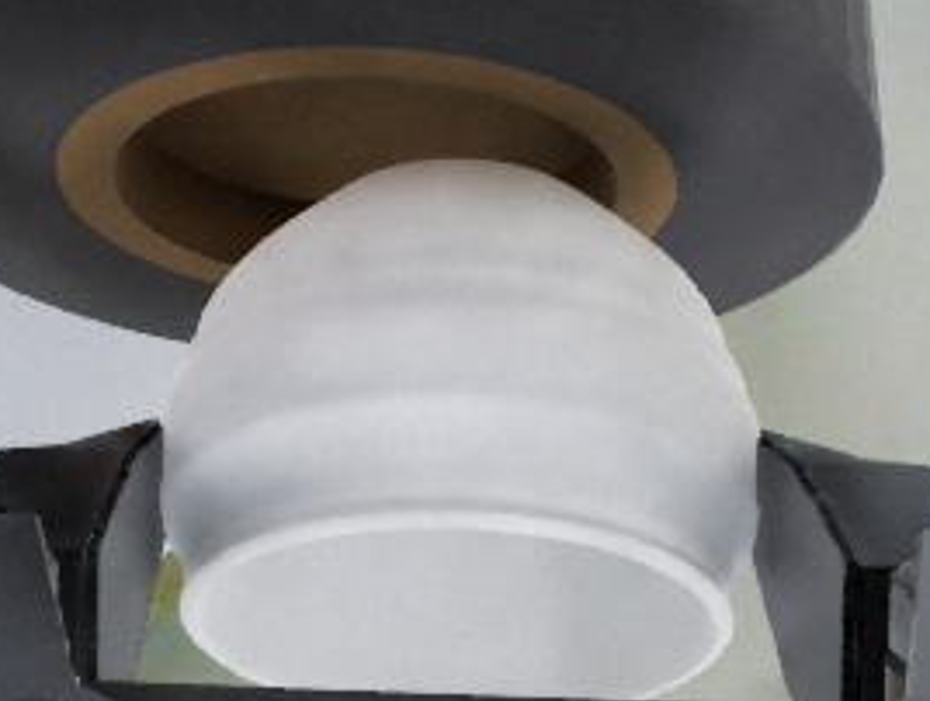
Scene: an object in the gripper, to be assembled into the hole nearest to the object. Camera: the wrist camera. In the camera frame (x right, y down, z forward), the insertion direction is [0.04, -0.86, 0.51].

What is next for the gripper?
Swing the object's back end 7° farther from the camera, pivoting on its leading end. Move the object 10.7 mm left. Then guide it straight in.
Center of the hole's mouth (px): (365, 191)
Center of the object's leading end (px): (461, 230)
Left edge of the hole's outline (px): (114, 183)
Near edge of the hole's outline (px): (363, 76)
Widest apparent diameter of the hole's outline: 504 px
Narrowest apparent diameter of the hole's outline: 209 px
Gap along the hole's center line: 4.6 mm
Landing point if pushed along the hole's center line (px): (462, 192)
